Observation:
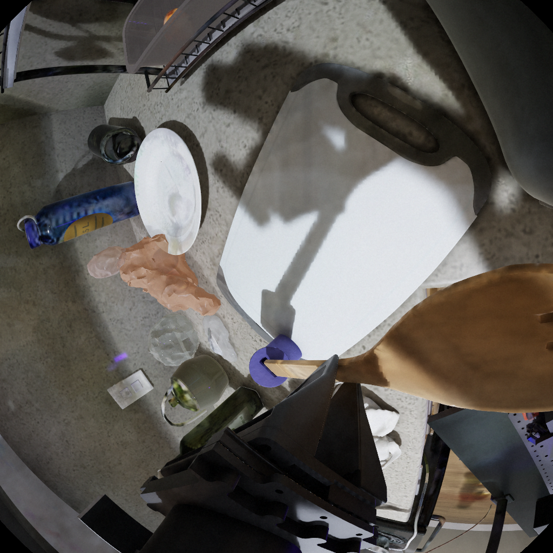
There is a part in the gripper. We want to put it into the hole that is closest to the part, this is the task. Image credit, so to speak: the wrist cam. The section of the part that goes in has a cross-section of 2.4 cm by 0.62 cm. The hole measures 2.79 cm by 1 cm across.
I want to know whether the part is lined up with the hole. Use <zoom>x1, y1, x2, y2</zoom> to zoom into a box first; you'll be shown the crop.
<zoom>220, 320, 320, 420</zoom>
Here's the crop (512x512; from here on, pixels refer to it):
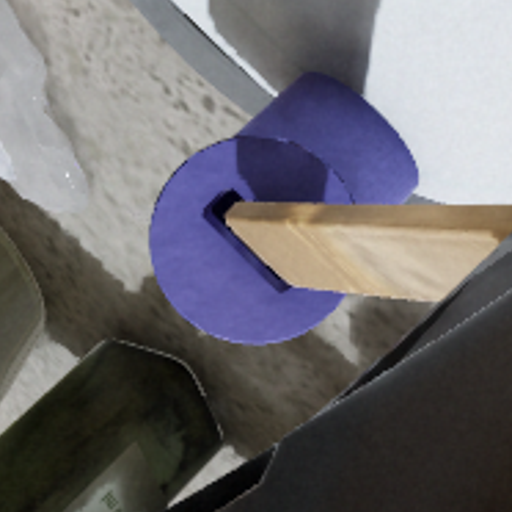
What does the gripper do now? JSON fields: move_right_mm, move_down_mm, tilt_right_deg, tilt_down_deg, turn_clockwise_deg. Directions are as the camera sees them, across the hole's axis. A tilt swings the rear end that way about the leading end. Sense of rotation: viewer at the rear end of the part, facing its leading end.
{"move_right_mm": -1.9, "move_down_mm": -0.6, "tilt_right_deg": -16, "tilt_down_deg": 1, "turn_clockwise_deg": 1}
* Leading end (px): (262, 243)
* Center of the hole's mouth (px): (255, 240)
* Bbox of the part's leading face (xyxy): [221, 202, 303, 284]
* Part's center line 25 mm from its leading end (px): (293, 246)
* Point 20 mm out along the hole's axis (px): (253, 243)
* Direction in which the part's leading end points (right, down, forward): [-0.28, 0.32, 0.91]
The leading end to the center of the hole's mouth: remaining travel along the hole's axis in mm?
Can't tell exactly from nearly end-on: about 0 to 17 mm. A side view would settle it.
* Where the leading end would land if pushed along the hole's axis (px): (263, 242)
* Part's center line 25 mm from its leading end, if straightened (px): (260, 248)
